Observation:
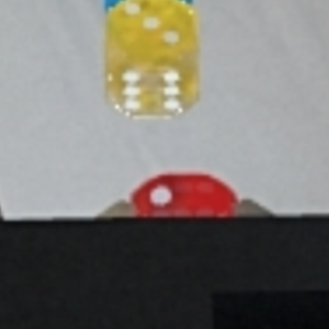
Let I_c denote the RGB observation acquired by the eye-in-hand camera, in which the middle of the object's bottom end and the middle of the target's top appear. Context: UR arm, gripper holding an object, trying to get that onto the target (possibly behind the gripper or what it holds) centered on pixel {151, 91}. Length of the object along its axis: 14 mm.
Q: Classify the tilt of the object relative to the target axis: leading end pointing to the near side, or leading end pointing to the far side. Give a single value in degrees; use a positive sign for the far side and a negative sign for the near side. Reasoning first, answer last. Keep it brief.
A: If it were straight, the object would be seen about 53° from end-on
It's seen about 56° from end-on
Its tail end leans 56 - 53 = 3° to the far side, so its leading end points to the near side
Answer: -3

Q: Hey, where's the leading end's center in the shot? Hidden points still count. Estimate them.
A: [183, 200]

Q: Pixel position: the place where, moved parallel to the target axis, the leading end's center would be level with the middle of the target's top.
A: [181, 90]
